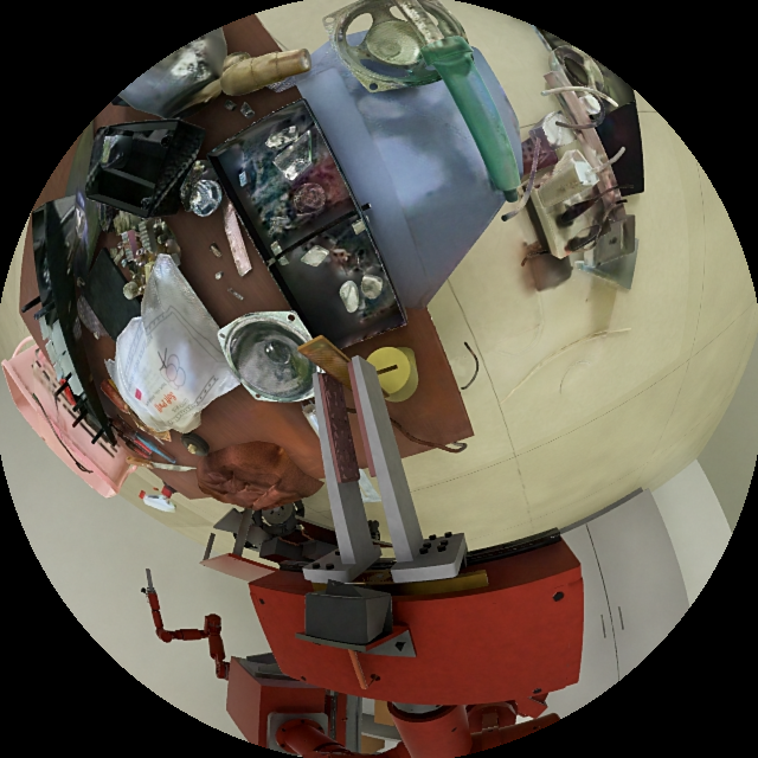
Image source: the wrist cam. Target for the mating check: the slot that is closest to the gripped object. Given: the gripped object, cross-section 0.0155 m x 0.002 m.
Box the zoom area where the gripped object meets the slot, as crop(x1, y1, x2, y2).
crop(310, 330, 440, 460)
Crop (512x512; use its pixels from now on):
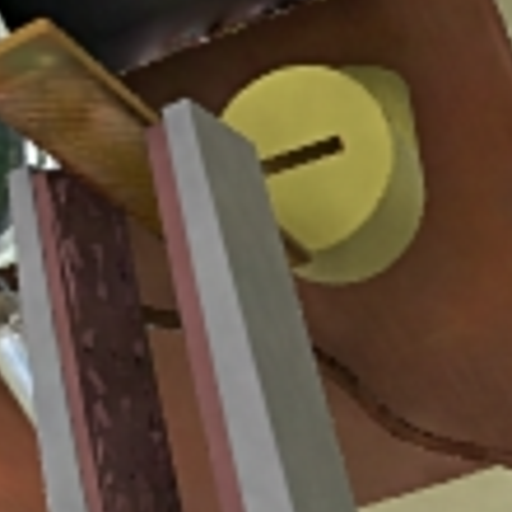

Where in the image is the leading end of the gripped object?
(272, 274)

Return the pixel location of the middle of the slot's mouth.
(296, 157)

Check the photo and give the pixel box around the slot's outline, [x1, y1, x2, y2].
[249, 134, 344, 180]

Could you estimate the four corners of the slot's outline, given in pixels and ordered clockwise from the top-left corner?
(249, 164), (339, 134), (344, 151), (253, 180)

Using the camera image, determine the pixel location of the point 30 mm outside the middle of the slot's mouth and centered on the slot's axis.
(234, 100)

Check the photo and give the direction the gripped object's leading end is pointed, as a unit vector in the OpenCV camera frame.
[0.42, 0.39, 0.82]

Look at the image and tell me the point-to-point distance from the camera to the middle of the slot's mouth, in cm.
17.9 cm

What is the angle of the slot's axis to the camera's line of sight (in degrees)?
24

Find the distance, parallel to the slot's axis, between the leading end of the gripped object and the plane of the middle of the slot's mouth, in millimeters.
3 mm

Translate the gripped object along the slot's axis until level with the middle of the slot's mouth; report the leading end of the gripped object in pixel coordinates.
(278, 278)

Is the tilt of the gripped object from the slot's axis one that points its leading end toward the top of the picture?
no

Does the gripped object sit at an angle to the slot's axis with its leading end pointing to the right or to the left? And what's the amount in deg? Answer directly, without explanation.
7° right

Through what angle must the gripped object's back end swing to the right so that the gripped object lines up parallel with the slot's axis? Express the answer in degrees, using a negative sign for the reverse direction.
+7

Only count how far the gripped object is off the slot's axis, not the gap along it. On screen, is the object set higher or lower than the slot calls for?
lower
